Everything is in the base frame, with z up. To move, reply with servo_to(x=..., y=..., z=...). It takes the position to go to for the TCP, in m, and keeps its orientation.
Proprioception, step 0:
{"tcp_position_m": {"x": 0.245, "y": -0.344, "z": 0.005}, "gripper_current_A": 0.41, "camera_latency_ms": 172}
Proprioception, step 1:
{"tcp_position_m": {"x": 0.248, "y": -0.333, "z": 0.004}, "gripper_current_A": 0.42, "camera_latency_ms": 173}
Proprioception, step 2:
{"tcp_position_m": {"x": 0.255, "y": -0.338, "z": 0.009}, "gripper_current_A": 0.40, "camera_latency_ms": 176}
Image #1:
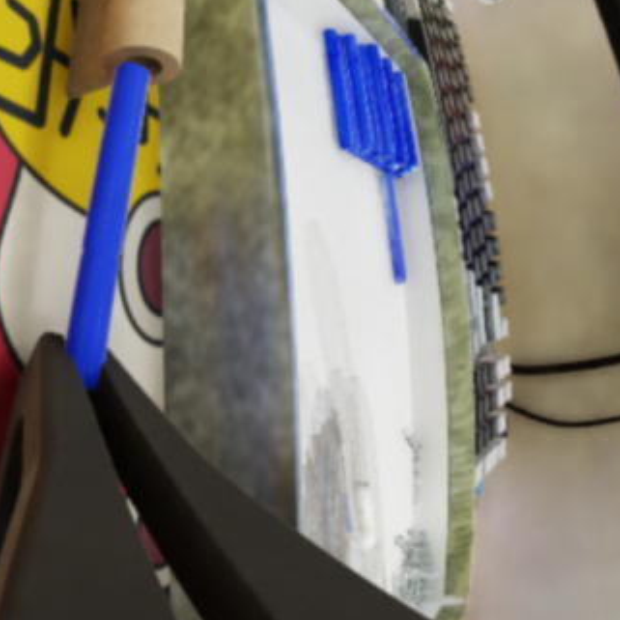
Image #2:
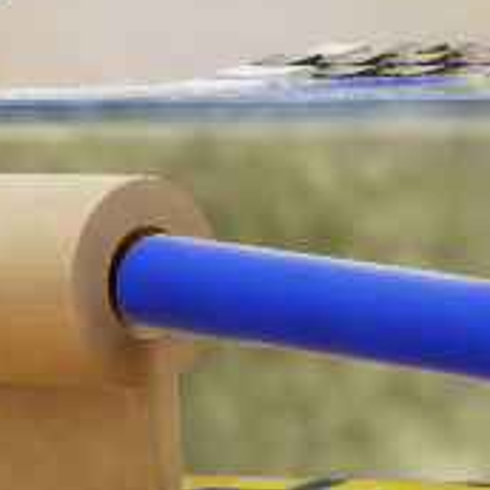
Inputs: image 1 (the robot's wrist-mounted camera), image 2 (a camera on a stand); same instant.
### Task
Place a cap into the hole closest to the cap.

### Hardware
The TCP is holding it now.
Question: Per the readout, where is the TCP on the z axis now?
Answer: 0.009 m
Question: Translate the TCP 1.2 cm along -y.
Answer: servo_to(x=0.255, y=-0.350, z=0.009)
